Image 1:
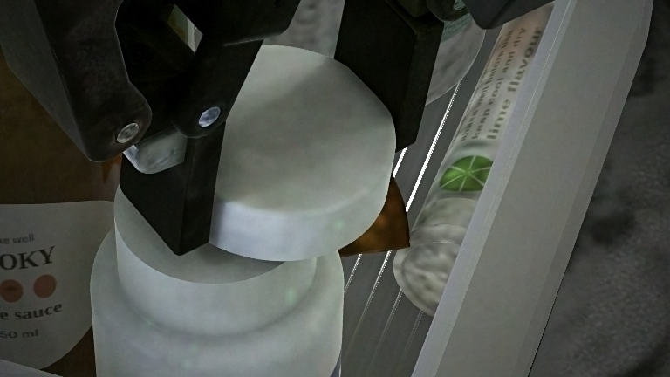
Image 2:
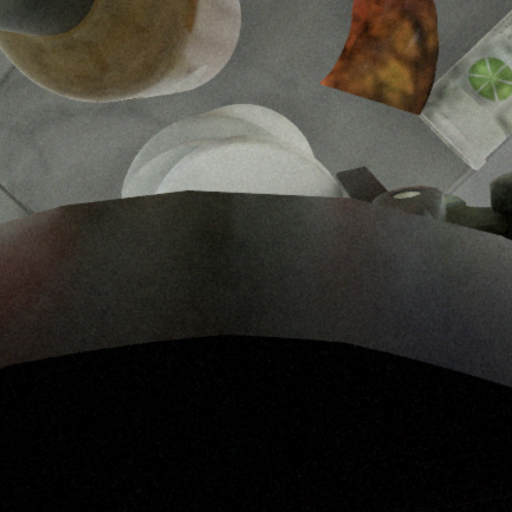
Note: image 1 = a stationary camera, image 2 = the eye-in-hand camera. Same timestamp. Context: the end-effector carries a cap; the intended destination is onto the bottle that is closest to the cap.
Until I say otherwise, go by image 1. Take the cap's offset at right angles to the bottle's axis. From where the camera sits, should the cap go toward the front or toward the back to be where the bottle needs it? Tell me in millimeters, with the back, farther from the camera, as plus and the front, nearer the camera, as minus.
-4.8 mm
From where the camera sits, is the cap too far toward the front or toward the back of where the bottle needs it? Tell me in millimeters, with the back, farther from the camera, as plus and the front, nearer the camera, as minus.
+4.8 mm
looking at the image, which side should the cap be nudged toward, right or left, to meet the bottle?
left
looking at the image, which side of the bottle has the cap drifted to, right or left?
right
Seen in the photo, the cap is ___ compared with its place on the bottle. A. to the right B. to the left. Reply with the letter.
A
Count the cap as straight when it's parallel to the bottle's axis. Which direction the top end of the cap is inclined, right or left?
It is inclined to the right.
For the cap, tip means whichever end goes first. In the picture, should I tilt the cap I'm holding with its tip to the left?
No
